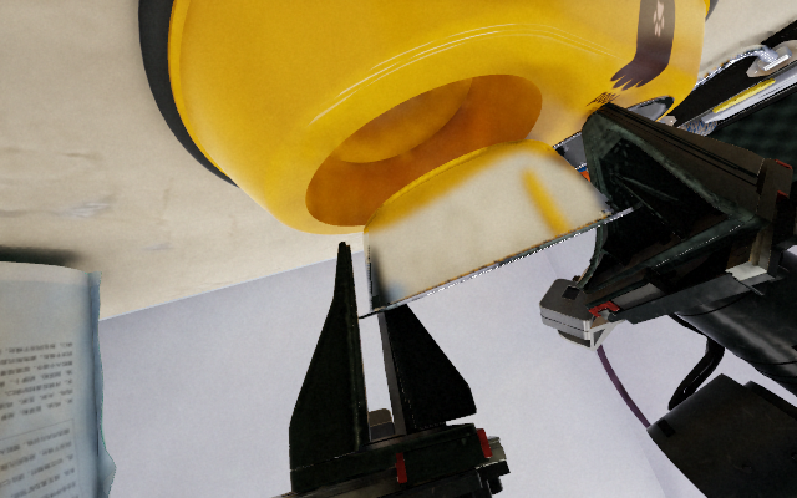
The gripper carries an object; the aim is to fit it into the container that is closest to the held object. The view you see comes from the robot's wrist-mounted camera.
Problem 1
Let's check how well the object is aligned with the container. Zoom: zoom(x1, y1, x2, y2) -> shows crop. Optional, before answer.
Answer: zoom(210, 0, 680, 470)
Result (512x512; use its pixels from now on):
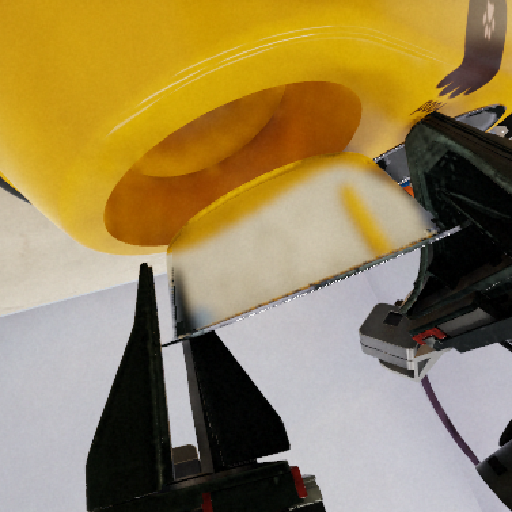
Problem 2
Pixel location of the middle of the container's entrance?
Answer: (230, 191)
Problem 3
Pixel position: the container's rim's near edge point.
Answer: (192, 119)
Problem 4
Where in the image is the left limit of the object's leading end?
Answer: (175, 253)
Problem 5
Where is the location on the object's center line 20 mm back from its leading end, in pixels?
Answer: (275, 249)
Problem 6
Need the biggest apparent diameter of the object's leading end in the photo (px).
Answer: 209 px
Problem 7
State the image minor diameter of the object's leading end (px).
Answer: 56 px
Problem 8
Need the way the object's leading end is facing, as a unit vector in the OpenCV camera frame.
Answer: [-0.37, -0.91, 0.16]
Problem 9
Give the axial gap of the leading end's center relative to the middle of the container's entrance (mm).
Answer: 15.7 mm
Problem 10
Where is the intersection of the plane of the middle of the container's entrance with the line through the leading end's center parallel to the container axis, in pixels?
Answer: (246, 186)
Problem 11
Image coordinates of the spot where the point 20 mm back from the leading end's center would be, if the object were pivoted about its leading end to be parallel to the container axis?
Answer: (275, 249)
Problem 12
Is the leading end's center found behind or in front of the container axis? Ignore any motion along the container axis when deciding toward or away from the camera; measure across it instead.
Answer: behind
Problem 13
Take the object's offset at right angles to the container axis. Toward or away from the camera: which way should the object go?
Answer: Toward the camera
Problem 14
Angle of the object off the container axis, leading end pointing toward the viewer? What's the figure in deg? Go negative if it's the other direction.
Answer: 0
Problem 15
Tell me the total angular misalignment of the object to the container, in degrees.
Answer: 1°
